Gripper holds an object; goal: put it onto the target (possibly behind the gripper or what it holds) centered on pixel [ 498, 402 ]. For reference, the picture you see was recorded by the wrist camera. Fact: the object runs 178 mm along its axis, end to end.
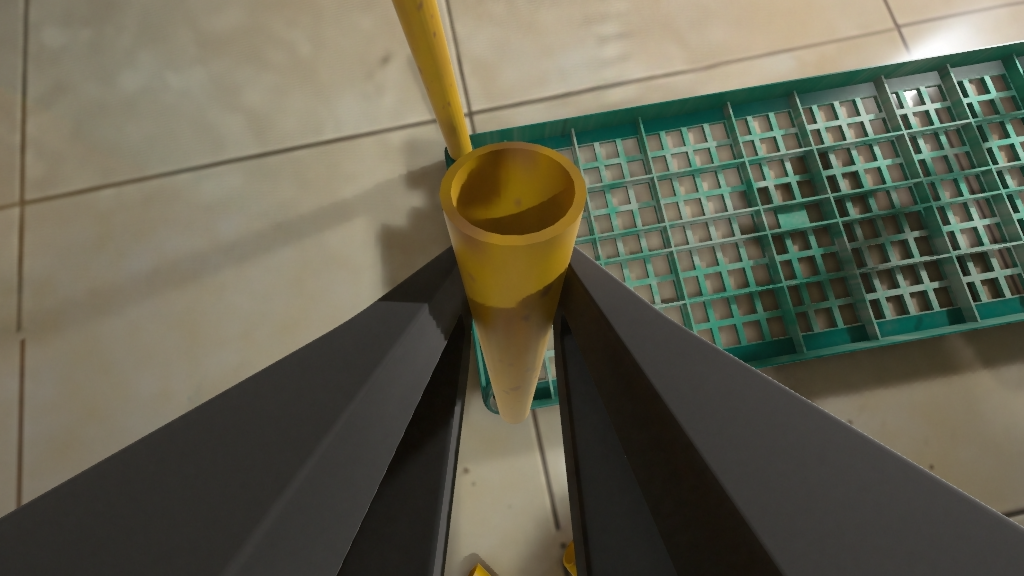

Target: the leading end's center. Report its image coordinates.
(514, 407)
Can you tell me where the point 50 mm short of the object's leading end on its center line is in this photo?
(514, 390)
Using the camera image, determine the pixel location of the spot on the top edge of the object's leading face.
(514, 391)
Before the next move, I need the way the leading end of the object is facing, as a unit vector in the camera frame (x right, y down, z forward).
[0.01, 0.50, 0.86]
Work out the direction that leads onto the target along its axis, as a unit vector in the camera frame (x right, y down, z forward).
[0.02, 0.14, 0.99]
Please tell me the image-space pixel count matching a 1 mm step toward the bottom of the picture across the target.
1.6
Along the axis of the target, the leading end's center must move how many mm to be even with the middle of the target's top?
Can't tell exactly from nearly end-on: roughly 0 to 15 mm. A side view would help.
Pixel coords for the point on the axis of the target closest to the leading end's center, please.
(498, 405)
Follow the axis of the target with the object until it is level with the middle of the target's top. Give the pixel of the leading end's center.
(514, 404)
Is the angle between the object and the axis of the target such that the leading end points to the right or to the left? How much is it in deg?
left, 0.4°
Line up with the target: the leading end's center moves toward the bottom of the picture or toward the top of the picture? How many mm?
up, 1.3 mm
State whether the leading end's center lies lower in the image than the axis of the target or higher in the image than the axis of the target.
lower
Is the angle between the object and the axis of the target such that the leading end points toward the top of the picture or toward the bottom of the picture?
down
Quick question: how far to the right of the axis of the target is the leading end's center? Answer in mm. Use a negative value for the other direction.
+10.3
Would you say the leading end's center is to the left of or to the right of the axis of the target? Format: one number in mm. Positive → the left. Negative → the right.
-10.3
